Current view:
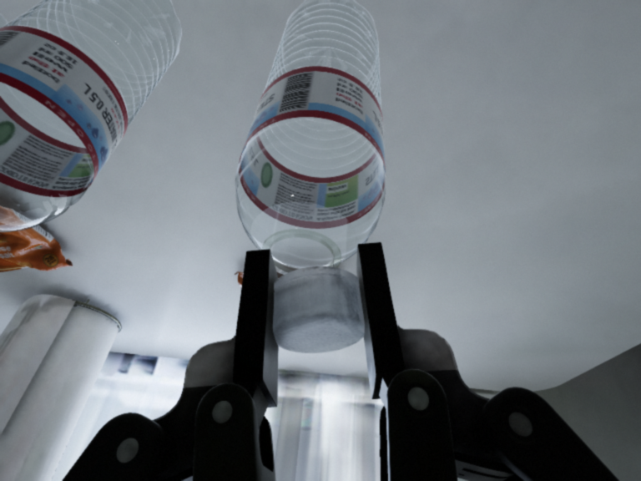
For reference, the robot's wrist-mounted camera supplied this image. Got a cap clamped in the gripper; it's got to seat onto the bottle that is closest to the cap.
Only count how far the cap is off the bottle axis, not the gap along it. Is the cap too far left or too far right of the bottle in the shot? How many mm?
Right, 6.4 mm
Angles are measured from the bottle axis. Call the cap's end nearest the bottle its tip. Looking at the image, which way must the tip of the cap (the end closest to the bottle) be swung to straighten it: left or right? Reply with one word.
right
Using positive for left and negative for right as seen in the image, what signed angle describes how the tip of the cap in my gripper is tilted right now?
8°
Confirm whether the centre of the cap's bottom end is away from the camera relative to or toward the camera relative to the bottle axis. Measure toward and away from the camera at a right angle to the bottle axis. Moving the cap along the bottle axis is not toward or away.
toward
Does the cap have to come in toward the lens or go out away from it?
out
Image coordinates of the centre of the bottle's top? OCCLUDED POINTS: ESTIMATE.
(301, 257)
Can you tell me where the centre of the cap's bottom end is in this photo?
(316, 292)
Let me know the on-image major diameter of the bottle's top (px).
80 px
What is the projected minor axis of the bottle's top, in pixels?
46 px
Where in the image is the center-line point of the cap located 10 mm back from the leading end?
(318, 322)
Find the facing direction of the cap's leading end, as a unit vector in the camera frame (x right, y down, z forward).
[-0.07, -0.78, 0.62]
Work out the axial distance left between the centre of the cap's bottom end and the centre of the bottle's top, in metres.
0.0208 m
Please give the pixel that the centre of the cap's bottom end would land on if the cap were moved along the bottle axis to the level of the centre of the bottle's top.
(321, 239)
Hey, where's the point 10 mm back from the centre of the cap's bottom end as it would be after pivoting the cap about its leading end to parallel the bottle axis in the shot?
(313, 322)
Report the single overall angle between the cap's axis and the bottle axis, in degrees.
8°
